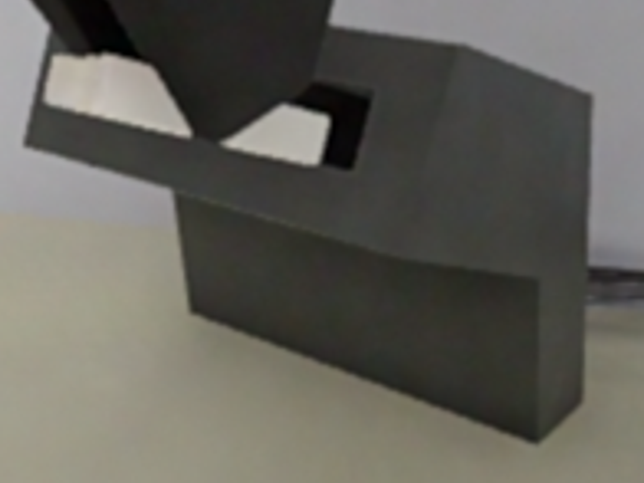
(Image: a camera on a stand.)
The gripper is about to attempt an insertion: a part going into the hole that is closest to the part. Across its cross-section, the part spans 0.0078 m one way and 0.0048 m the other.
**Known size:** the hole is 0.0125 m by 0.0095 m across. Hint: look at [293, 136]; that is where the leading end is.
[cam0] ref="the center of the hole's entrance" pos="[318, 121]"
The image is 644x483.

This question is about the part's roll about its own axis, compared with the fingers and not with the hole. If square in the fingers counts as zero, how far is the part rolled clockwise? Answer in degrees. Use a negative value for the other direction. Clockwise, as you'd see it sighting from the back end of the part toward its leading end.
-1

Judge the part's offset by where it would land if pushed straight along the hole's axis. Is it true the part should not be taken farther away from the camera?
No

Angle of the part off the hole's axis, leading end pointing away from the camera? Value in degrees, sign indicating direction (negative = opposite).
0
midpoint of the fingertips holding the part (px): [218, 105]
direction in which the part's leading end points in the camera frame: [0.72, 0.08, 0.69]
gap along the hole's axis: 16.4 mm
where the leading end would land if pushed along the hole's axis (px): [381, 157]
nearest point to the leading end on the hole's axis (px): [229, 98]
